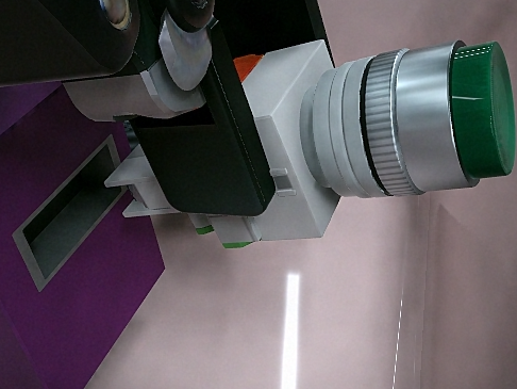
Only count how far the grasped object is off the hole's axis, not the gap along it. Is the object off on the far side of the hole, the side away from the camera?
Yes

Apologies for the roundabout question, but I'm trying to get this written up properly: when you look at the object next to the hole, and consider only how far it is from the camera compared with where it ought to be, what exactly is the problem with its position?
It's too far from the camera

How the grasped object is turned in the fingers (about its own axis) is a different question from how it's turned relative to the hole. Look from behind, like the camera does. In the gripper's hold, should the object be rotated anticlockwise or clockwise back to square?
It should be rotated anticlockwise by 3 degrees.

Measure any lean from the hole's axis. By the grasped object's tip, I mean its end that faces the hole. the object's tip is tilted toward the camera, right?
no

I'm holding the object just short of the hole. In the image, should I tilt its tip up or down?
Up

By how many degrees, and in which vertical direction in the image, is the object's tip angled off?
11° down

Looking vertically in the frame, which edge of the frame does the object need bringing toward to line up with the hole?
The bottom edge
